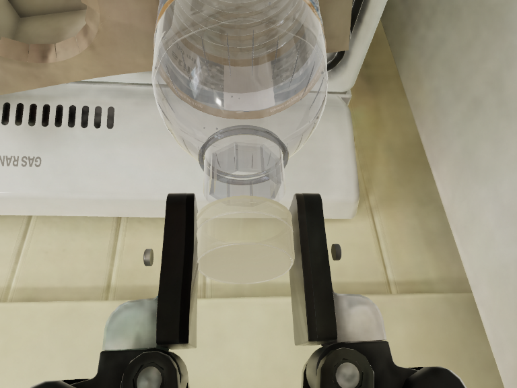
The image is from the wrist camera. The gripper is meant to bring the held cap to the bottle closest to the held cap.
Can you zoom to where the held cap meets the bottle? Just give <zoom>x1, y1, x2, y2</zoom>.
<zoom>160, 110, 340, 290</zoom>
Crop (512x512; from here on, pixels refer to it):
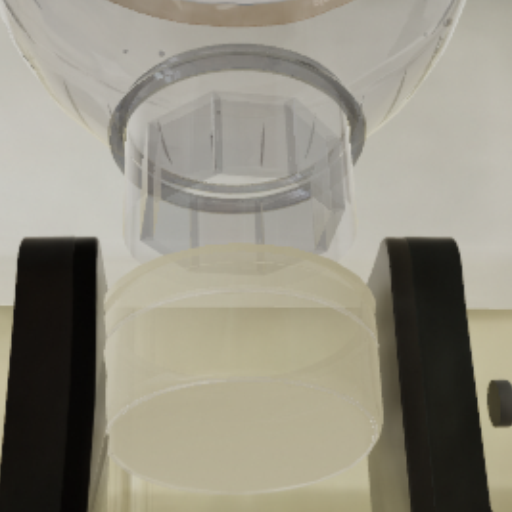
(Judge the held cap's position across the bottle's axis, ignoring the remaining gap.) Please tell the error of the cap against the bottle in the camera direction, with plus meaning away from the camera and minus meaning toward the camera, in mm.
-0.7 mm
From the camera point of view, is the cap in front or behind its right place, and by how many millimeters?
In front, 0.7 mm
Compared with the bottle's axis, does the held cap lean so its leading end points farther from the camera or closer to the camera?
farther
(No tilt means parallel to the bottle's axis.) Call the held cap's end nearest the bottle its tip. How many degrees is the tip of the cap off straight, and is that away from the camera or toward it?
3°, away from the camera
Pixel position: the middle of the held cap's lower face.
(238,320)
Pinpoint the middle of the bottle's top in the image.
(240,225)
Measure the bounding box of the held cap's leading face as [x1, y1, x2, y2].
[98, 242, 376, 384]
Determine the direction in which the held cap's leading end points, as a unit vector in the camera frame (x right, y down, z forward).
[-0.04, -0.82, 0.57]
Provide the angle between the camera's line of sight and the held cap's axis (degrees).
59 deg
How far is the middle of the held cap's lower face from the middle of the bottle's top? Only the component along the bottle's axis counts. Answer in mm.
11.8 mm
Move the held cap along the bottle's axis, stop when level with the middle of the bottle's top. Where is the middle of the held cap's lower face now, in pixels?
(235,221)
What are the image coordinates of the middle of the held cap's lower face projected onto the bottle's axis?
(244,323)
